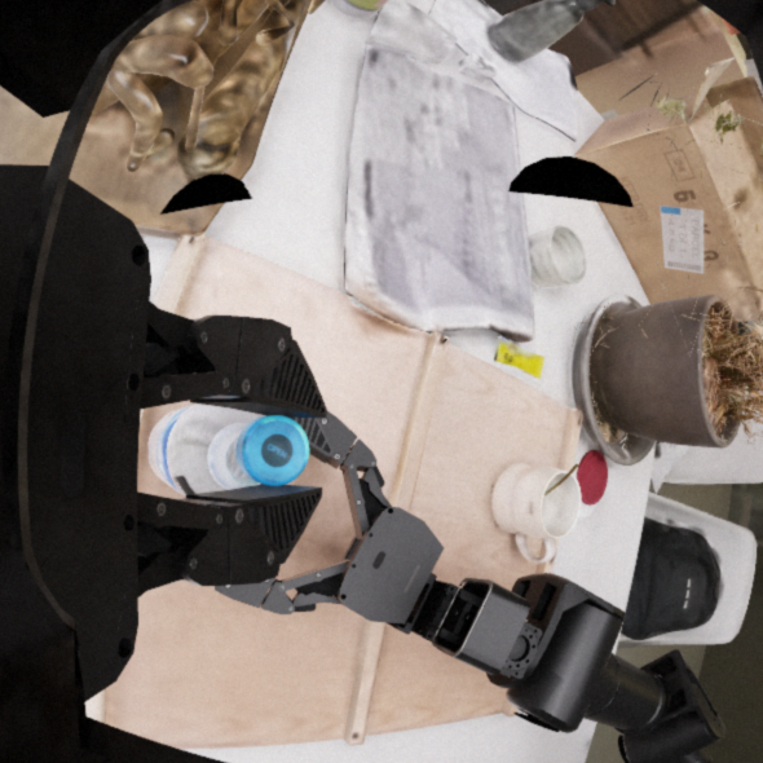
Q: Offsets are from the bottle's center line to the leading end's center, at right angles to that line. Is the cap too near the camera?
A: No
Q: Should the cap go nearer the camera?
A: Yes
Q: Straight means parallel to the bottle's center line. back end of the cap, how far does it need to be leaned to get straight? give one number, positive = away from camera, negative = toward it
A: +7°
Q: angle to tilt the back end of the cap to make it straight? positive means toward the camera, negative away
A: -7°
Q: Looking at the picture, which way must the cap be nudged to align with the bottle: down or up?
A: Down
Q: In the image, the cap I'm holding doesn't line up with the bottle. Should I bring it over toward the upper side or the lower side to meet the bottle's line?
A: lower
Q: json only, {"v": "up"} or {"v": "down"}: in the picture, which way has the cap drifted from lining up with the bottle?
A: {"v": "up"}
